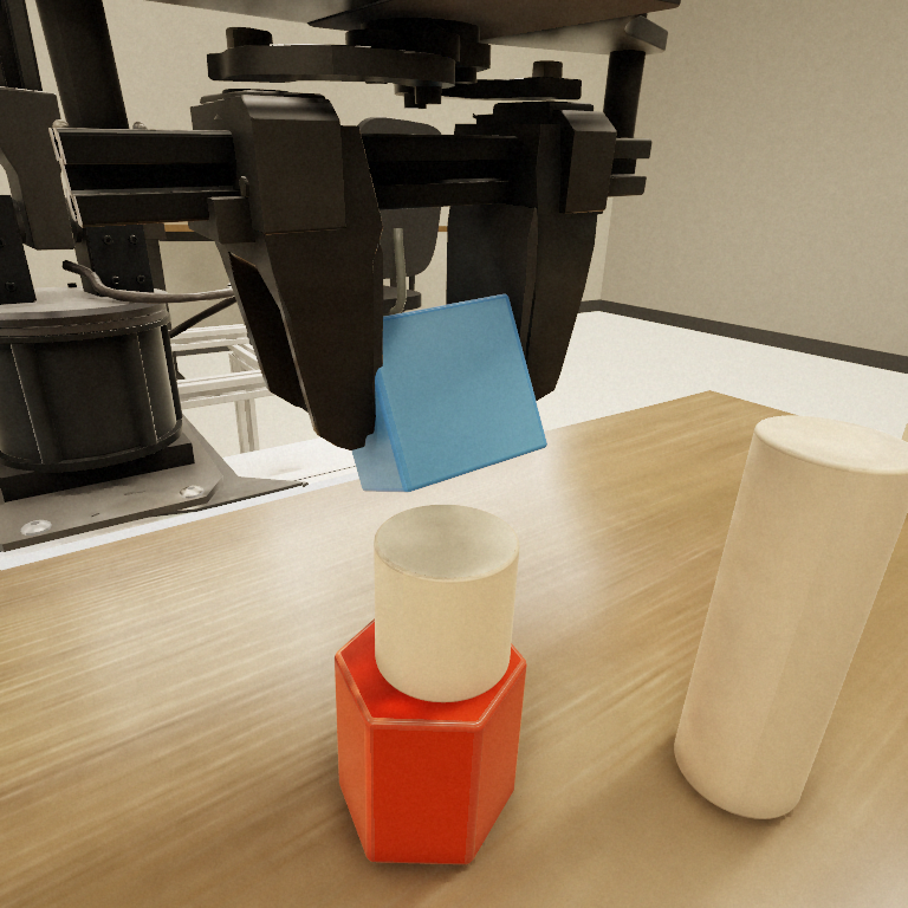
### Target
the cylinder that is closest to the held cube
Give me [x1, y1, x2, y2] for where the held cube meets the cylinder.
[220, 150, 690, 620]
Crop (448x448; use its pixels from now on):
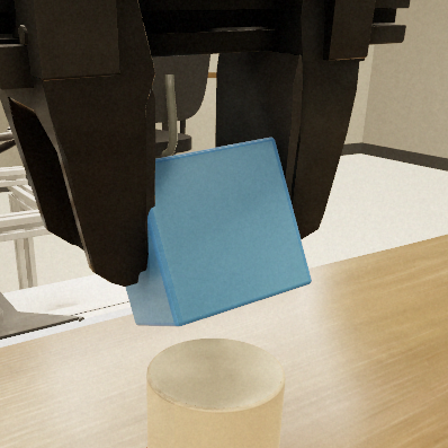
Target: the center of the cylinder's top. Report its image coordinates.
(216, 369)
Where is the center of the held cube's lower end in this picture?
(218, 306)
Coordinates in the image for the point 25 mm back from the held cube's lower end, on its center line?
(185, 185)
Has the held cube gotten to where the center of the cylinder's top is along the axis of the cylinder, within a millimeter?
no
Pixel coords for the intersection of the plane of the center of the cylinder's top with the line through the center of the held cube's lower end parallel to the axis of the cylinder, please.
(216, 367)
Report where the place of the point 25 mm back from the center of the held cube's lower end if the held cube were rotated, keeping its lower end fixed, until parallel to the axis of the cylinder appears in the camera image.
(222, 182)
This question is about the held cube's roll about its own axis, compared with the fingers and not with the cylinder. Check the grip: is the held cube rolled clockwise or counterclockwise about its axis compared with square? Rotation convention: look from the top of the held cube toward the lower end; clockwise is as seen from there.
clockwise
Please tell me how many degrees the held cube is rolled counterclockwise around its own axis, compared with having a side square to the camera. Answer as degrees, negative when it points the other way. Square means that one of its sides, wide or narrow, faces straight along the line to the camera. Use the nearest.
+23.6
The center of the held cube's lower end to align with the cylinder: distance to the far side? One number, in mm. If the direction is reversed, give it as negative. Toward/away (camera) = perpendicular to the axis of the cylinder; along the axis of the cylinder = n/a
-0.7
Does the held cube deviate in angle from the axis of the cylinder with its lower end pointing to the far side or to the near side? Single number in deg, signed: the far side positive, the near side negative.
-19.2
